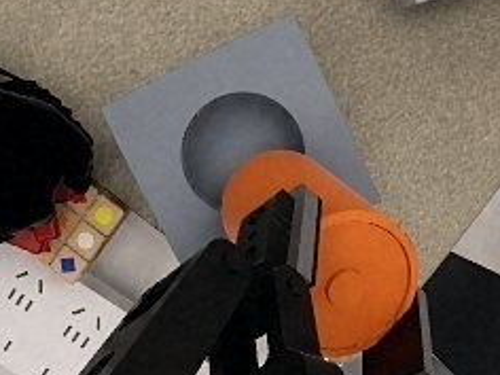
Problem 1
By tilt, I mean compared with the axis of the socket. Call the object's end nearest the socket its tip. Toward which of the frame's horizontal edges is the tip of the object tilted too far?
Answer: Toward the top edge

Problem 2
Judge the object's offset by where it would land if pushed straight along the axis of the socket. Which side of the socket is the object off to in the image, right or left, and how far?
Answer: Right, 14.1 mm

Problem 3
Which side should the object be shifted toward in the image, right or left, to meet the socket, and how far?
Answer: Left, 14.1 mm

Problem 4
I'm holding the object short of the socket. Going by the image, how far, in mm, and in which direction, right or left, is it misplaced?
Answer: 14.1 mm, right

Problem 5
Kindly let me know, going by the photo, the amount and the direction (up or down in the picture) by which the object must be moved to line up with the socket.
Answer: Up, 21.9 mm

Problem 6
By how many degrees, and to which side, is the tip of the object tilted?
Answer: 8° to the left

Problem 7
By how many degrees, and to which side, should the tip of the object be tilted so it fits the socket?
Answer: 8° to the right
